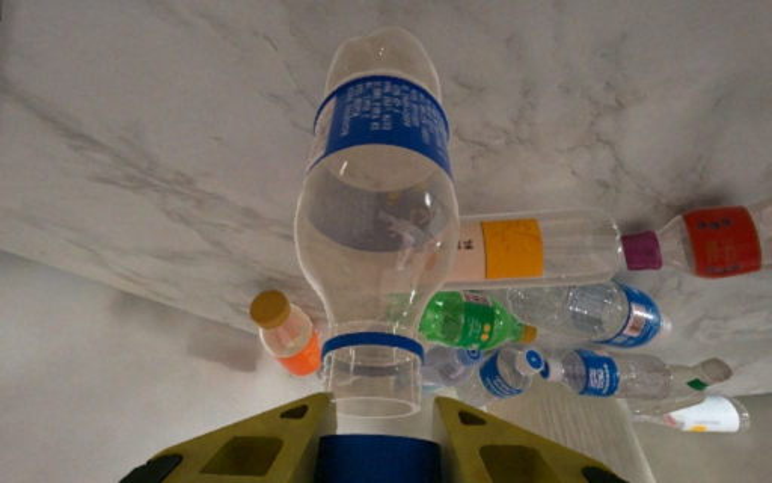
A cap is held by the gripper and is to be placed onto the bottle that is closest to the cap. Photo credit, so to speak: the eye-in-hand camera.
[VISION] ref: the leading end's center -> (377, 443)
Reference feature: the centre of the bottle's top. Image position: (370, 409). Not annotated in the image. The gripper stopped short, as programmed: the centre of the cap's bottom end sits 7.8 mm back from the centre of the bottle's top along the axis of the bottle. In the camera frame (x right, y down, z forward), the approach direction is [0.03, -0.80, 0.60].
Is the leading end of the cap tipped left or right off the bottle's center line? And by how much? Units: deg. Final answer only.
1° right
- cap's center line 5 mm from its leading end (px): (376, 470)
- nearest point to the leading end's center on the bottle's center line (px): (368, 446)
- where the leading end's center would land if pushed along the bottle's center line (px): (378, 405)
